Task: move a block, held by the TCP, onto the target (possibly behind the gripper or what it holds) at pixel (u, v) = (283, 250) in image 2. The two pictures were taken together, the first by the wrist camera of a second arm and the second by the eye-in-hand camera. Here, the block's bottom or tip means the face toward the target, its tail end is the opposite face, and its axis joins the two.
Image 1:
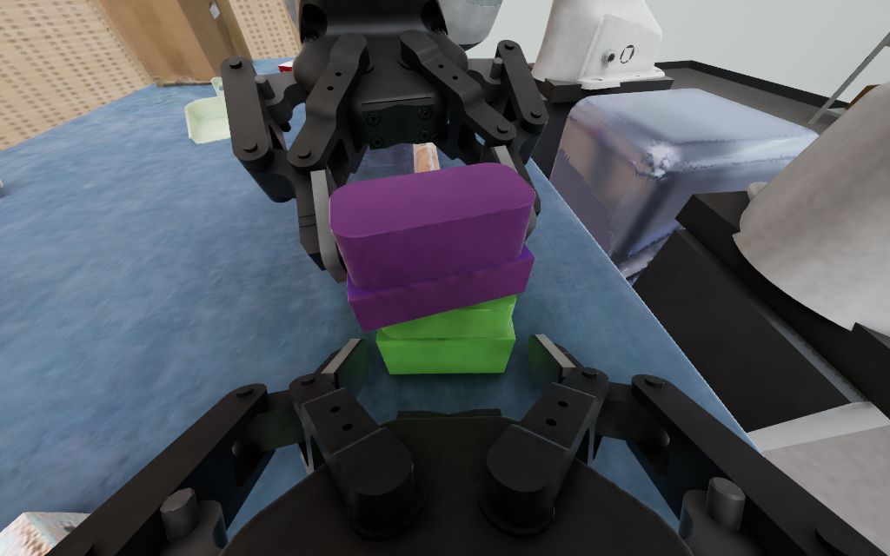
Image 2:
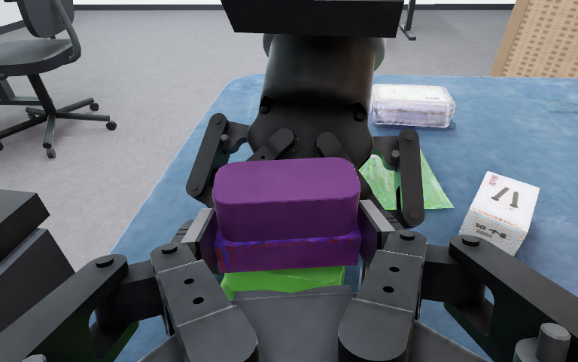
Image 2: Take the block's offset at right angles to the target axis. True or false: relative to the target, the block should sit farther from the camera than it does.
False

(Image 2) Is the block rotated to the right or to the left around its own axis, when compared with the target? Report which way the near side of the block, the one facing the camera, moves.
Right

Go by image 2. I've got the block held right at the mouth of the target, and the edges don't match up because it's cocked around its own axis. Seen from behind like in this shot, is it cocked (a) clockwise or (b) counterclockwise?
b

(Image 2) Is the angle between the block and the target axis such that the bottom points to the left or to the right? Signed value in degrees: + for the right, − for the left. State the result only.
1

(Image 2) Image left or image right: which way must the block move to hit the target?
Image left

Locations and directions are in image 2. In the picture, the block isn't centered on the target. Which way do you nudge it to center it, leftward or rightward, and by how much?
Leftward, 2 mm

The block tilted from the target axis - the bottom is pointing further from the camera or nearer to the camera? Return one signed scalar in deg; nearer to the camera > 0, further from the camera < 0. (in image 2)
-1

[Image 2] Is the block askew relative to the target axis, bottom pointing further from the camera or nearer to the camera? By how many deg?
1° further
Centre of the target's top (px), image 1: [443, 282]
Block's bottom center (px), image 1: [438, 282]
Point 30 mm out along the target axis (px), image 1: [440, 226]
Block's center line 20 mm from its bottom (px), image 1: [436, 245]
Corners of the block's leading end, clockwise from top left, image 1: [357, 272], [494, 244], [526, 293], [363, 333]
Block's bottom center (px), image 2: [287, 243]
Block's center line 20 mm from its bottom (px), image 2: [286, 215]
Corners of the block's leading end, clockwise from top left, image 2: [226, 224], [345, 218], [358, 266], [220, 274]
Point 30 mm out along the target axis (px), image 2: [281, 205]
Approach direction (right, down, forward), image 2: [0.01, 0.80, 0.60]
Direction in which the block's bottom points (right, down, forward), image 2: [0.02, 0.79, 0.62]
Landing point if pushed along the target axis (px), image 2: [288, 247]
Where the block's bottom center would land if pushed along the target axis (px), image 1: [438, 286]
